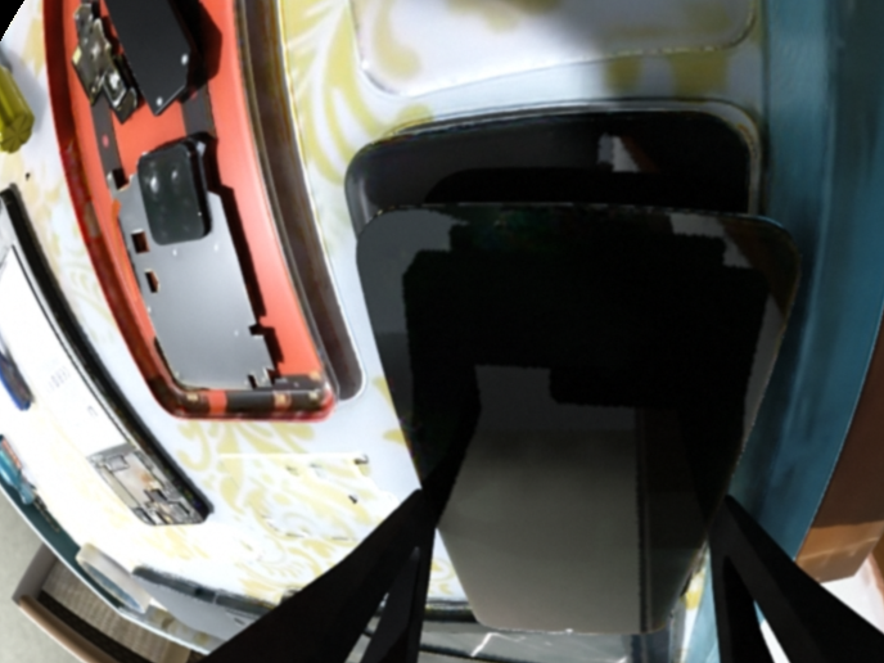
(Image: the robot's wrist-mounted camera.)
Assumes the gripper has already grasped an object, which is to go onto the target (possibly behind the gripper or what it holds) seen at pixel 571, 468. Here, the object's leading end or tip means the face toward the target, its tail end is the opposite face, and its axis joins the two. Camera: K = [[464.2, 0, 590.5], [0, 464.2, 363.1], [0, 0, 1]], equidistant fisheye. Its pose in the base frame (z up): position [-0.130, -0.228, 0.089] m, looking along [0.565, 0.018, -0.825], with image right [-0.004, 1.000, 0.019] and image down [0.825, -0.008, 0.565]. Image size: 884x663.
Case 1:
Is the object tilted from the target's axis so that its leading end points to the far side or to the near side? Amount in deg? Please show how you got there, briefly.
Leading end at (572, 522)
10 mm back along its center line: (570, 555)
If it were straight, that would be at (571, 554)
The difference has a component of 1.1 px to the far side
At about 2.09 px/mm, that's 1.1 / 2.09 = 0.5 mm
Its tail end leans asin(0.5 / 10) = 3° that way, so its leading end points to the near side
=> 3° to the near side
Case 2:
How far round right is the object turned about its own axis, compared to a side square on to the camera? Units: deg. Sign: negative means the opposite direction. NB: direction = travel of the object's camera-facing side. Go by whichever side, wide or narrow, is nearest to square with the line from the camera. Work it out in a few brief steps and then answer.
Across its leading end, its midline runs from (434, 513) to (711, 523)
Square to the camera, that would run from (433, 511) to (710, 524)
So it's rolled about 1° left
=> -1
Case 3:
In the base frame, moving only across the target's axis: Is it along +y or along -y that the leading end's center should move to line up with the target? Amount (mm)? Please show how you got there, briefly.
Move right ≈ -0.3 mm, along [0.03, 1.00, 0.00]
Move to the far side ≈ -11.7 mm, along [1.00, -0.03, 0.00]
y: -0.3 × 1.0 + -11.7 × -0.03 = 0.1 mm
=> 0.1 mm +y
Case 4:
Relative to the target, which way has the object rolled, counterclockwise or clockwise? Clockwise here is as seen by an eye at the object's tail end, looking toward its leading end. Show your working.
Across its leading end, its midline runs from (434, 513) to (711, 523)
Matched to the target, that would run from (437, 519) to (713, 516)
So it's rolled about 5° clockwise
=> clockwise
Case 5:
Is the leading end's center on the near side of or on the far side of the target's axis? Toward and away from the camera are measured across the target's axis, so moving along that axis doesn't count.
far side
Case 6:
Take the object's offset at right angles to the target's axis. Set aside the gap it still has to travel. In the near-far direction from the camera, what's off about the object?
It's too far from the camera.
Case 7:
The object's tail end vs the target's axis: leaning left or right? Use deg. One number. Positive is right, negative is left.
-2
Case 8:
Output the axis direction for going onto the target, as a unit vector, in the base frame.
[0.00, 0.00, -1.00]
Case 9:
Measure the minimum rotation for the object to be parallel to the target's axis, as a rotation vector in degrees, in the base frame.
[-2, -3, 0]
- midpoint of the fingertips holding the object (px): (571, 512)
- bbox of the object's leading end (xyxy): [350, 207, 809, 629]
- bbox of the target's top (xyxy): [331, 112, 757, 608]
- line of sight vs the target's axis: 47°
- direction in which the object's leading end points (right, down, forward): [0.01, -0.61, 0.80]
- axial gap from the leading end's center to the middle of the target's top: 8.6 mm
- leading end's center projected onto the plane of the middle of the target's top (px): (572, 497)
